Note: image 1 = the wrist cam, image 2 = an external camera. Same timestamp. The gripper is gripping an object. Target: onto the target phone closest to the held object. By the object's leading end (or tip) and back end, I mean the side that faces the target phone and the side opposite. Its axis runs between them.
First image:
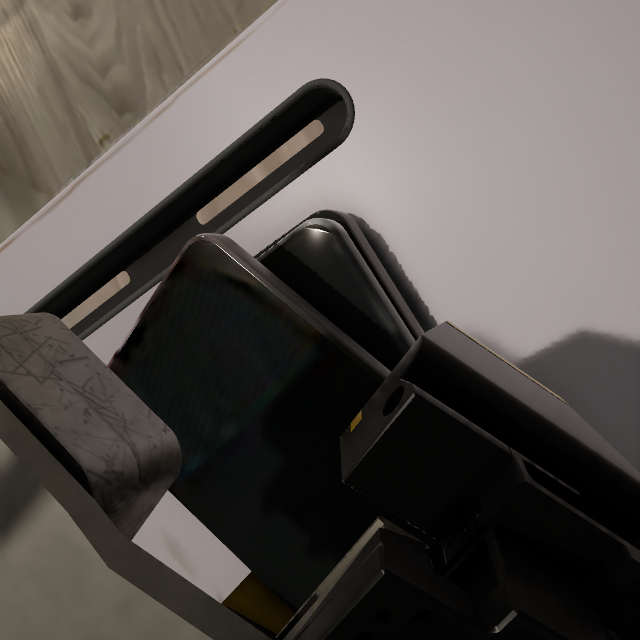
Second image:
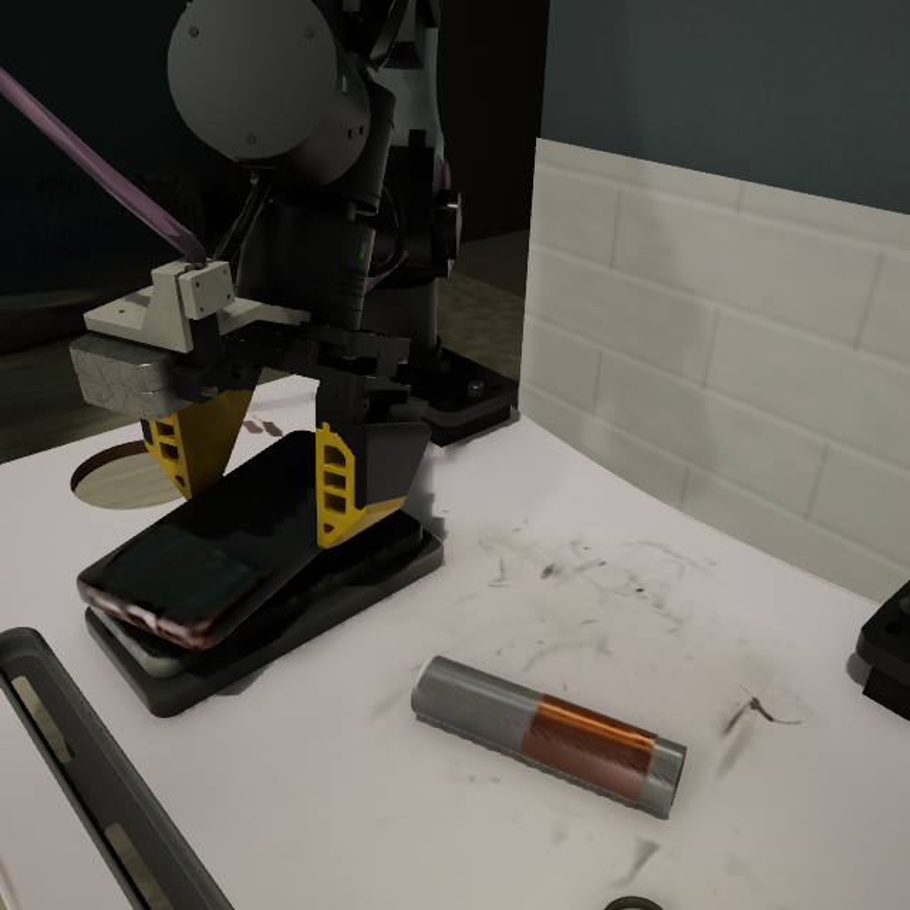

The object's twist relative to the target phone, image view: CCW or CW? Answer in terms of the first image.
CCW
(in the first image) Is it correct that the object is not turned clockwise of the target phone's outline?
Yes
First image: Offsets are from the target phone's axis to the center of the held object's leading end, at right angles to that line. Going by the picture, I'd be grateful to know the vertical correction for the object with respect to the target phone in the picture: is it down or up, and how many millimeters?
Down, 0.6 mm
